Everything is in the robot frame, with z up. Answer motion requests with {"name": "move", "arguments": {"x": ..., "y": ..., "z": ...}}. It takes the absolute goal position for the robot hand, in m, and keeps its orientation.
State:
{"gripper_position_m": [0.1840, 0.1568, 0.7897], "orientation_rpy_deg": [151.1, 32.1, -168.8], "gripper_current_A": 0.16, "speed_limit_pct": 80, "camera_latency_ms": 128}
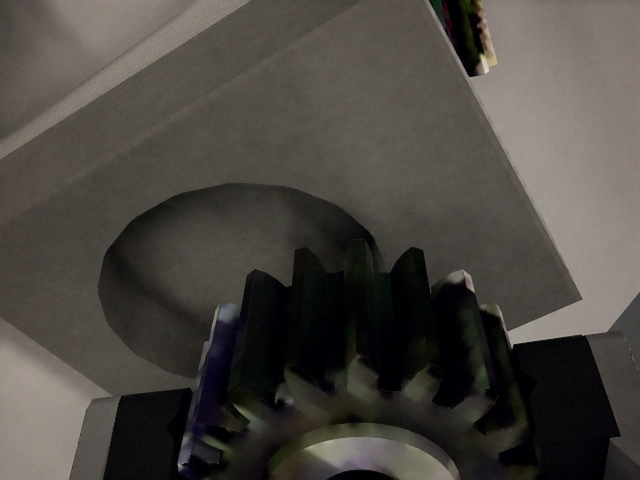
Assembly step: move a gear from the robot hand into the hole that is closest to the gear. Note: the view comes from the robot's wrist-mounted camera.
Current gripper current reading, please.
0.16 A
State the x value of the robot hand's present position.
0.1840
